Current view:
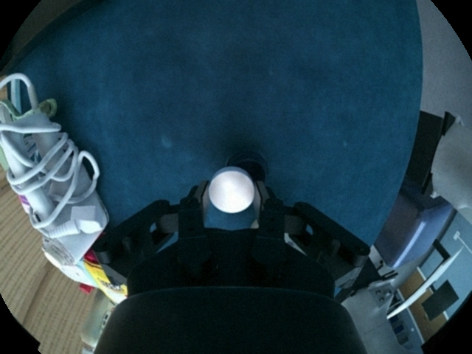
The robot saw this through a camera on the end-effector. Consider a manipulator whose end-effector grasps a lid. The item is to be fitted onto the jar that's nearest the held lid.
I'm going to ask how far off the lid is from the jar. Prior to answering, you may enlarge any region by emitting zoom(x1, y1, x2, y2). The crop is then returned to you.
zoom(180, 120, 290, 230)
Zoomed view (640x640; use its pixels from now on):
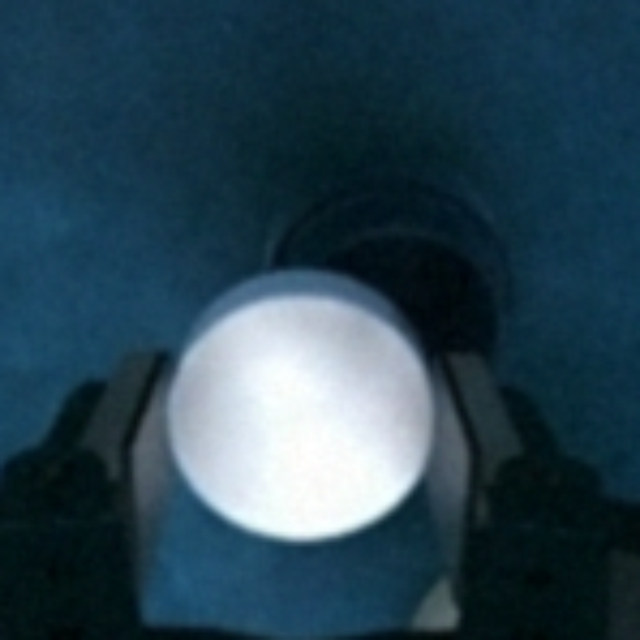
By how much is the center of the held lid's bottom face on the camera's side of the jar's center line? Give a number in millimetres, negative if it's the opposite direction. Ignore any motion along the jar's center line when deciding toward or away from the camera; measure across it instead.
-7.5
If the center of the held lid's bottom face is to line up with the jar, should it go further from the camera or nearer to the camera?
nearer
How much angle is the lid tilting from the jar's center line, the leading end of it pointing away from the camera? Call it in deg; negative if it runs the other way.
8
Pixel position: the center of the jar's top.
[395, 331]
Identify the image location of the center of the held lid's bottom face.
[302, 392]
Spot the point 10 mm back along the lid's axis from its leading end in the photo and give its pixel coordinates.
[301, 418]
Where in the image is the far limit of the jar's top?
[400, 428]
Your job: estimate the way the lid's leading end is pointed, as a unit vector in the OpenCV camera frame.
[-0.01, -0.33, 0.94]
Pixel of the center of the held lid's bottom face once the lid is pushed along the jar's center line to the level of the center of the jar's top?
[302, 380]
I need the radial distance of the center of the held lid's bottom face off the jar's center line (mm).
17.0 mm
